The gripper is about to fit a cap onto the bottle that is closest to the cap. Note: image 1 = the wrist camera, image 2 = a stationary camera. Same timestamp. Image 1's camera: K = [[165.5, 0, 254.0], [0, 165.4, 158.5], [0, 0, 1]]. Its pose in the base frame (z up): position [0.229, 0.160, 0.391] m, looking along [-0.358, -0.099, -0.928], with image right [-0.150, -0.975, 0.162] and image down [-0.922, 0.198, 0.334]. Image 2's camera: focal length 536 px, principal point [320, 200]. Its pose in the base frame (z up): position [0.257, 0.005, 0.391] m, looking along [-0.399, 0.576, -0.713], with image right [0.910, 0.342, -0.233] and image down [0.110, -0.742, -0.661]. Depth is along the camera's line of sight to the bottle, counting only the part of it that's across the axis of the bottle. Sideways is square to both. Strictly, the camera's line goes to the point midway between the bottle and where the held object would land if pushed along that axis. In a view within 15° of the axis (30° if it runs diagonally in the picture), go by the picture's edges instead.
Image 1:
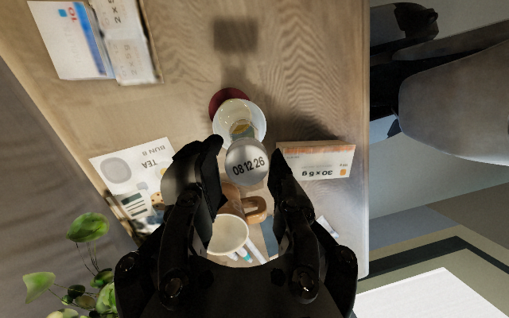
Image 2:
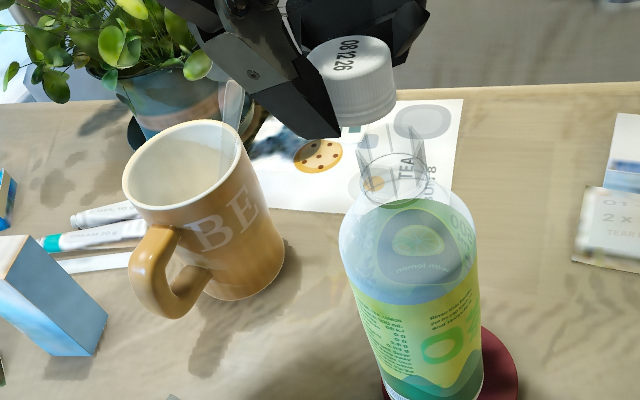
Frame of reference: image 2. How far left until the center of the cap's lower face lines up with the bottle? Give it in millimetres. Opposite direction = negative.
-9.5
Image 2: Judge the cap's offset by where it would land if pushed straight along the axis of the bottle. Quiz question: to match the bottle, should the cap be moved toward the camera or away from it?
Toward it
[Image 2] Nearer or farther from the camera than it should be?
farther
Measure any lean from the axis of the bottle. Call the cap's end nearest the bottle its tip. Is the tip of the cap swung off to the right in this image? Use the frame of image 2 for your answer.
No.
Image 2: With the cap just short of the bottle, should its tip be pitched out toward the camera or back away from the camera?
Back away from the camera
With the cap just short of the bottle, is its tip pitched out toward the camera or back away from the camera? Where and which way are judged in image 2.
Out toward the camera
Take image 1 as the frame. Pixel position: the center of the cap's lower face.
[246, 156]
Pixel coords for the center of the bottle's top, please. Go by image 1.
[244, 137]
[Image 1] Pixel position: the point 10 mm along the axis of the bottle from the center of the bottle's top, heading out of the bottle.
[246, 140]
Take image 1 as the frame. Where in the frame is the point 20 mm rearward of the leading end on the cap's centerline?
[246, 166]
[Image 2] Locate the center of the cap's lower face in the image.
[354, 104]
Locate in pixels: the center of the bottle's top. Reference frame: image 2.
[388, 144]
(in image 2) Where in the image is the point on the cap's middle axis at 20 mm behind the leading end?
[347, 55]
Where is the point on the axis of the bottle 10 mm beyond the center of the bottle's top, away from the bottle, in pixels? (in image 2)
[384, 125]
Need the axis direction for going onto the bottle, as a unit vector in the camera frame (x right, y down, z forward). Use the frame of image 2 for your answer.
[0.23, 0.66, 0.71]
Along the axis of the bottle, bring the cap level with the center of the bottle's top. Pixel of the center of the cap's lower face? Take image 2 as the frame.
[362, 139]
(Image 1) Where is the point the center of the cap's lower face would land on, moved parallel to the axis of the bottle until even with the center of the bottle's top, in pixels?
[244, 150]
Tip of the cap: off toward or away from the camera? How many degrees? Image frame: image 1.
Away, 3°
